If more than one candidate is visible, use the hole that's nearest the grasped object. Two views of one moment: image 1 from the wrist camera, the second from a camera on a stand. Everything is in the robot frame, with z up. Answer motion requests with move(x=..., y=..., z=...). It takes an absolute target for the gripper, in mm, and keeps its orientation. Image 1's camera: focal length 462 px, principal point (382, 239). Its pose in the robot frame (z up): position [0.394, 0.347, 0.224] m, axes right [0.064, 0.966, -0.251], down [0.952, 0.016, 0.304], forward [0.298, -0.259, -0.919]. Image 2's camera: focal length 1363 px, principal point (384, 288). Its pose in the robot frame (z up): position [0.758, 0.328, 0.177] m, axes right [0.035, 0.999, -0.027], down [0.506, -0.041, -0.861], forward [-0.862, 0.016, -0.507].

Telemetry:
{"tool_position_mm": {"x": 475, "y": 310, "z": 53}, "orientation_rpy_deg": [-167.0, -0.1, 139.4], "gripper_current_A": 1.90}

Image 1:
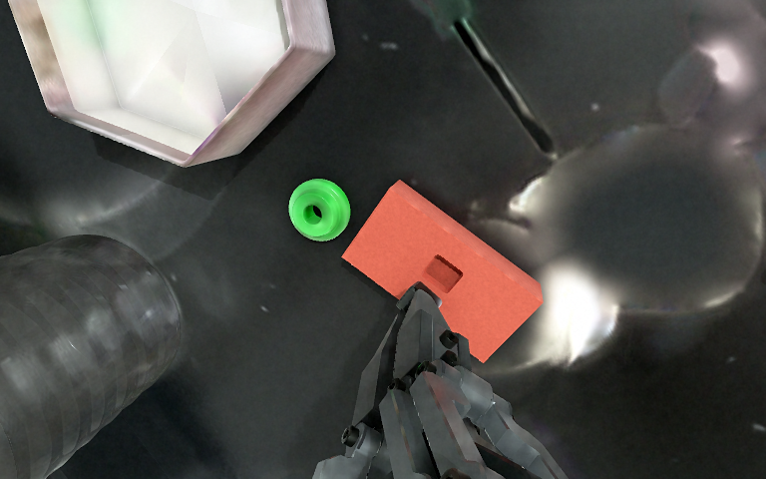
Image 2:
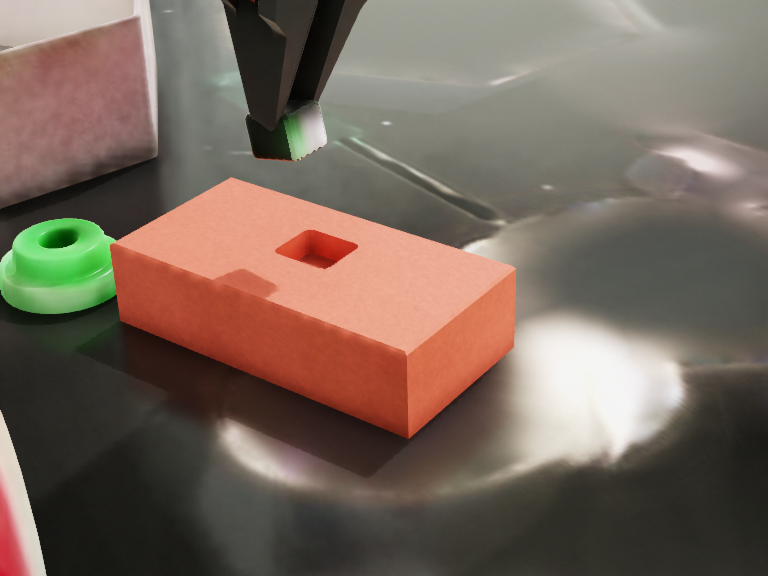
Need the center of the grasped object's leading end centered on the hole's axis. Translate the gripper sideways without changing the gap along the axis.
move(x=474, y=314, z=53)
